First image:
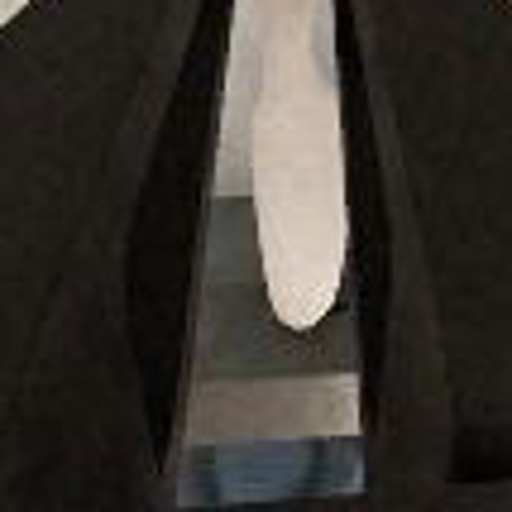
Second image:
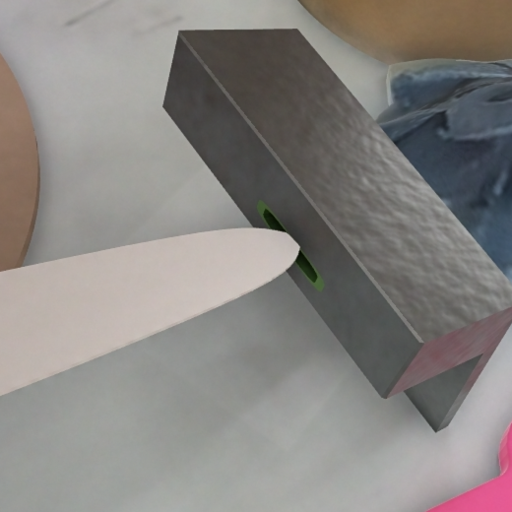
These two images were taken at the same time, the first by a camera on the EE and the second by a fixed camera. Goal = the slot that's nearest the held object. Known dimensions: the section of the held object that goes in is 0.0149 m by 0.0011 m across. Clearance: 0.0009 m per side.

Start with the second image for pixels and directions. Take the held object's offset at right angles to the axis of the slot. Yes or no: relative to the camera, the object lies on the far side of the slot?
No
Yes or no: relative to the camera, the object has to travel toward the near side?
No
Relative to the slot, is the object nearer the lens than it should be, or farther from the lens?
Nearer
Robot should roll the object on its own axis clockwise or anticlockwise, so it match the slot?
clockwise
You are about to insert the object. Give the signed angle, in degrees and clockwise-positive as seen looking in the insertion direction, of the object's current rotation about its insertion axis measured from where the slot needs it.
-6°
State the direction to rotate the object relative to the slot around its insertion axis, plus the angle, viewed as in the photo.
clockwise, 6°
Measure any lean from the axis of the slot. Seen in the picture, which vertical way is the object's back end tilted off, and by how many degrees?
Down, 2°
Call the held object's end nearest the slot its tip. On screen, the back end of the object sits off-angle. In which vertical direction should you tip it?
Up
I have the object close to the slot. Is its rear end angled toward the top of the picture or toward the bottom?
Bottom
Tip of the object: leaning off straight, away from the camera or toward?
Away
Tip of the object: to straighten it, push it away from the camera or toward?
Toward
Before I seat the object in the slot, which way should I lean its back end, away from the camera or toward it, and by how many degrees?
Away from the camera, by 2 degrees.
